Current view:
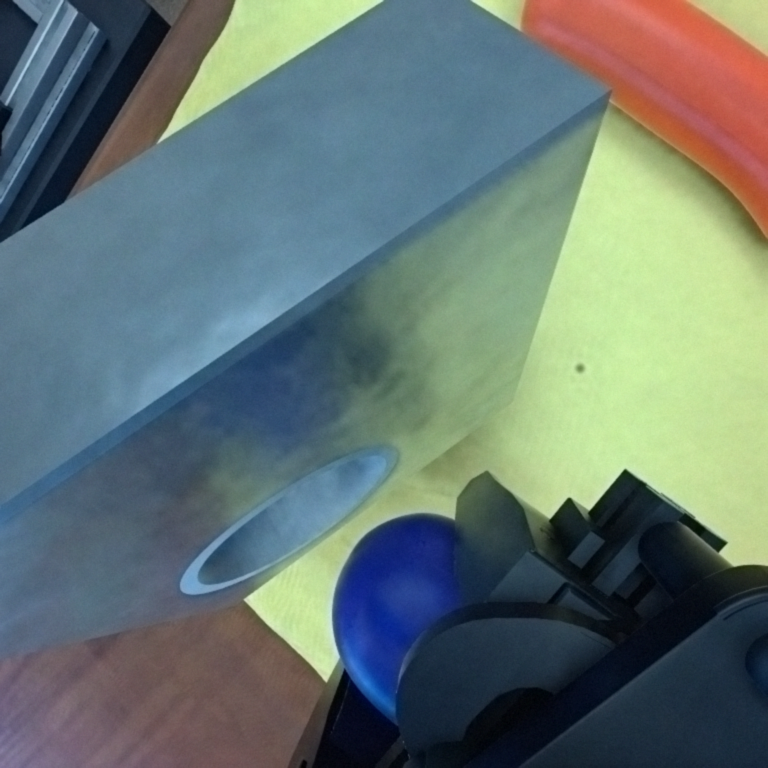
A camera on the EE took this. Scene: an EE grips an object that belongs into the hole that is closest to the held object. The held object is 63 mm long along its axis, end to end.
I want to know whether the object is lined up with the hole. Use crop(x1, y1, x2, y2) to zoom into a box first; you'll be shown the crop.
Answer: crop(130, 328, 570, 768)
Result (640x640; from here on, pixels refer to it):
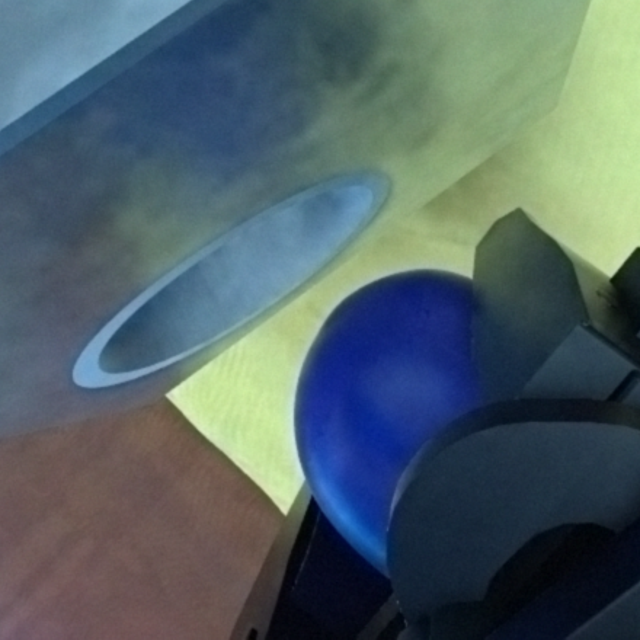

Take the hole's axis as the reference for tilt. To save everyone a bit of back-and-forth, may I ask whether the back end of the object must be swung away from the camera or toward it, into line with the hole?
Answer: Toward

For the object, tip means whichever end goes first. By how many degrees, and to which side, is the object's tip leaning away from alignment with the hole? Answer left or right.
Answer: 20 degrees, left

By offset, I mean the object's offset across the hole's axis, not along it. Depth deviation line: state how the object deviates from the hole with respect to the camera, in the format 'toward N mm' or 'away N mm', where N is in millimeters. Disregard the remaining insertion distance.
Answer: away 9.0 mm

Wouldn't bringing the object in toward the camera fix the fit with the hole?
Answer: Yes

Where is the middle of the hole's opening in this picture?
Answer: (248, 280)

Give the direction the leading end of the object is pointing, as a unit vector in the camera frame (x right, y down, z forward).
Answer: [-0.77, -0.64, -0.04]

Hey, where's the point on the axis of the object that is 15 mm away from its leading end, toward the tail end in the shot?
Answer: (405, 390)

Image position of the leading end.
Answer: (324, 325)

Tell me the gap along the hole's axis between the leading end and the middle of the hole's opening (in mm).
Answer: 9.2
